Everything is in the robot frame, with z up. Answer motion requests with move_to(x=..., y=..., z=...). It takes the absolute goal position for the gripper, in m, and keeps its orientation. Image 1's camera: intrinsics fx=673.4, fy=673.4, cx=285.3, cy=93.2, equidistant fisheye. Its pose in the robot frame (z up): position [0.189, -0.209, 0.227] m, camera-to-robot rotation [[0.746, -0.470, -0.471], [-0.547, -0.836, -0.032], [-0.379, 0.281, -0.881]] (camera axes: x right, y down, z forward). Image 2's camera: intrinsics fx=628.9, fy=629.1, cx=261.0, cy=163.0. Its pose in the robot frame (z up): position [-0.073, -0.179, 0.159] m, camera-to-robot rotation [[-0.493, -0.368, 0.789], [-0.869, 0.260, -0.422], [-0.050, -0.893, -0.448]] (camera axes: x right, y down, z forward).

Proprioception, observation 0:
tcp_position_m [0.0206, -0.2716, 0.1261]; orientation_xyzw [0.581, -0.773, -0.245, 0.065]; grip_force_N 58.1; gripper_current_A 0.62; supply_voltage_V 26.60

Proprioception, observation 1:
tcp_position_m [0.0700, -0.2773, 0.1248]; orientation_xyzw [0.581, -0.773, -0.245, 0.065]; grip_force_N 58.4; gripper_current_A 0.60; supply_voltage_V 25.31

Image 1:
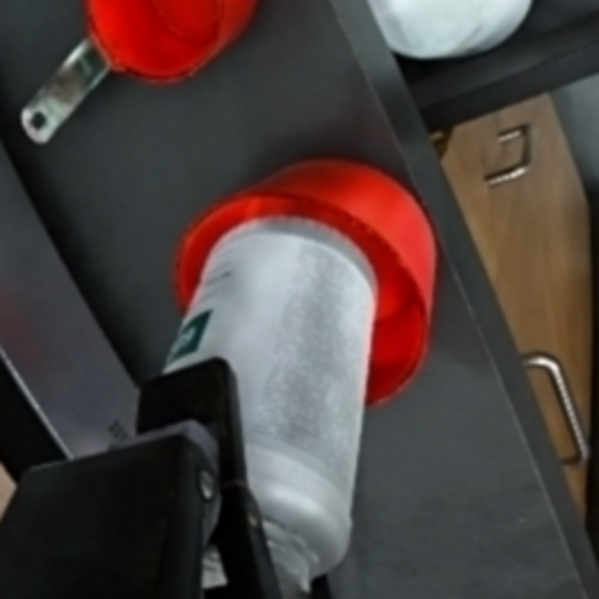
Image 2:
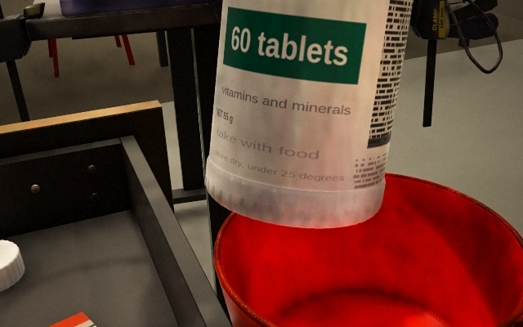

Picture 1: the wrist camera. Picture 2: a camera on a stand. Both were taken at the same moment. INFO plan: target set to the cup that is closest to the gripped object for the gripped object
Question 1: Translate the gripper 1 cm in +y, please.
move_to(x=0.0700, y=-0.2673, z=0.1248)
